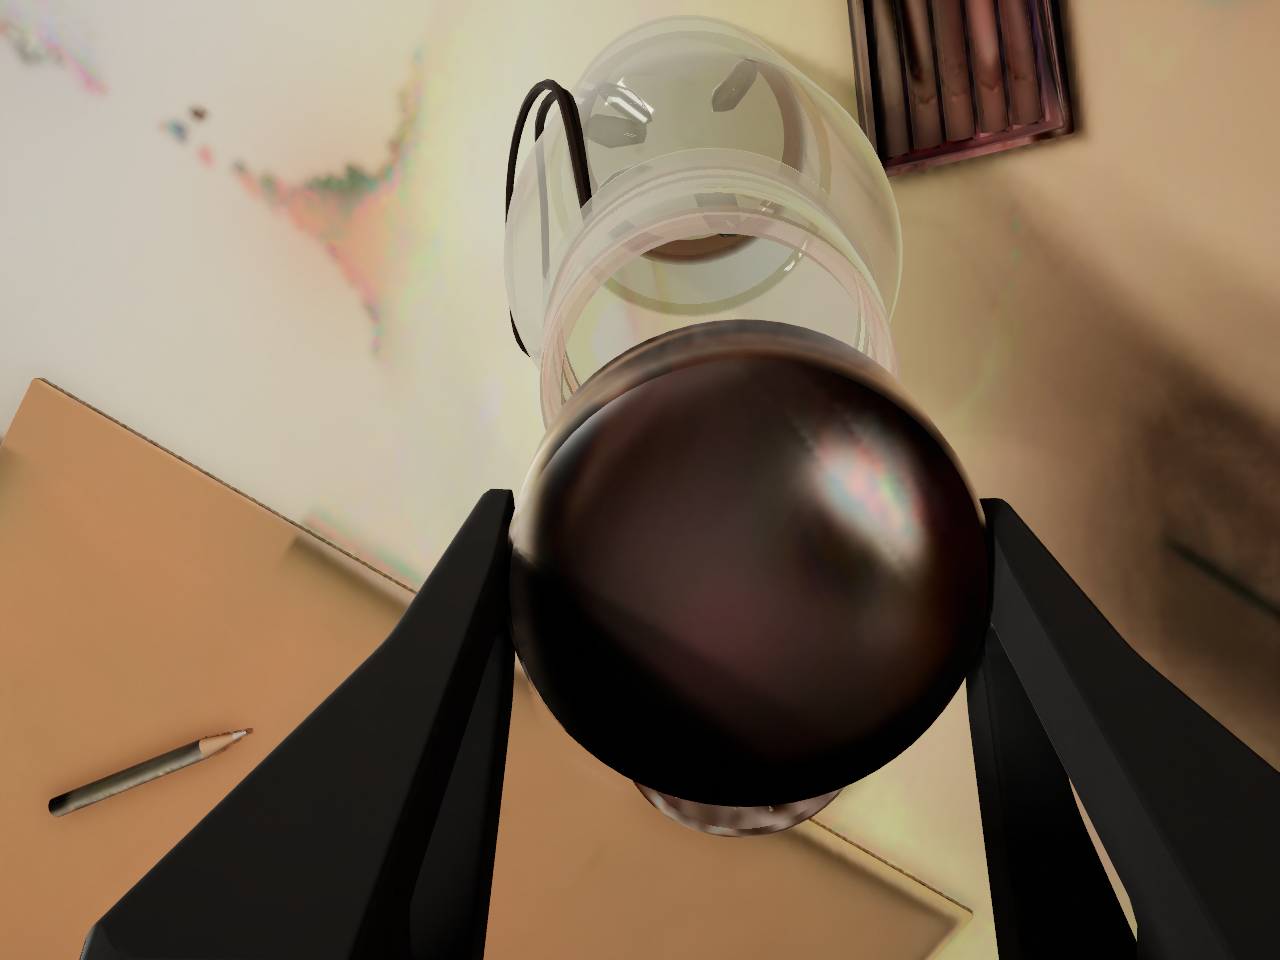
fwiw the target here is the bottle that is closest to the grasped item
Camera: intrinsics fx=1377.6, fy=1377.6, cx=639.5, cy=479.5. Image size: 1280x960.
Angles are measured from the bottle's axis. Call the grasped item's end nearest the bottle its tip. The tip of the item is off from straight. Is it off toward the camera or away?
away

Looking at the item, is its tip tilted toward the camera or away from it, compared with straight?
away

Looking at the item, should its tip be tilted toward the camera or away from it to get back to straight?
toward

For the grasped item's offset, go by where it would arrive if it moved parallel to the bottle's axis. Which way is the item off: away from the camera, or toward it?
away
